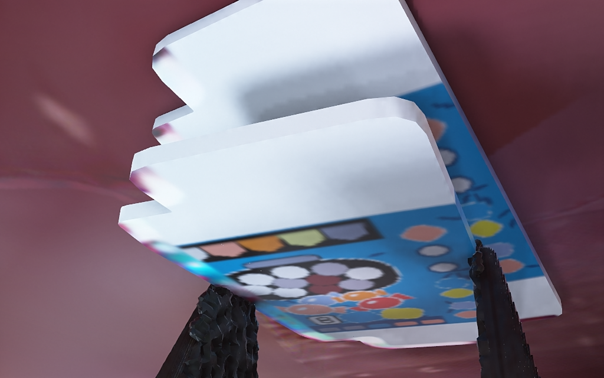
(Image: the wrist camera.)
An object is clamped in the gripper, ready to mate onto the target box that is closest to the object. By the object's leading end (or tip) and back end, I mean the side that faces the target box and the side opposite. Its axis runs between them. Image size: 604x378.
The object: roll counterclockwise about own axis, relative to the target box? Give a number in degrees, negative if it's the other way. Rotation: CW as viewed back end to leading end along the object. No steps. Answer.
-9
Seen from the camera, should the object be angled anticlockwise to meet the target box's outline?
Yes
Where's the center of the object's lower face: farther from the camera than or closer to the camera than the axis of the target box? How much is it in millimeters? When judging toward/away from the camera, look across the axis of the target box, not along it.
farther, 2.6 mm
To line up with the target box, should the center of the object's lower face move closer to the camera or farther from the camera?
closer
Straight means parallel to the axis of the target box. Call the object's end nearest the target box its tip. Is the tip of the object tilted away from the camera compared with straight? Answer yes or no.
no
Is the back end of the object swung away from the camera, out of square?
Yes
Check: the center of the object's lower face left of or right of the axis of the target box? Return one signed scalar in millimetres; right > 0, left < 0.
-6.1
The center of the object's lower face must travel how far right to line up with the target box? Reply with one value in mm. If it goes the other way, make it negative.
6.1
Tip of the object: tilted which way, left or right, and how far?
3° to the left
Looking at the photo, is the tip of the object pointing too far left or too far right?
It's pointing too far left.
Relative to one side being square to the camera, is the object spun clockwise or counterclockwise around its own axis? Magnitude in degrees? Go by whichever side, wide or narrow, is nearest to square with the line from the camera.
counterclockwise, 17 degrees
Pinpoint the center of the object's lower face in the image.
(353, 276)
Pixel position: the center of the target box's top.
(380, 225)
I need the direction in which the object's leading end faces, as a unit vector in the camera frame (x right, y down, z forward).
[0.02, -0.90, 0.44]
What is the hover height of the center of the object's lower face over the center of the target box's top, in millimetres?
12.7 mm
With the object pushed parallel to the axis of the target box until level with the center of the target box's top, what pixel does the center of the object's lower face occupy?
(355, 230)
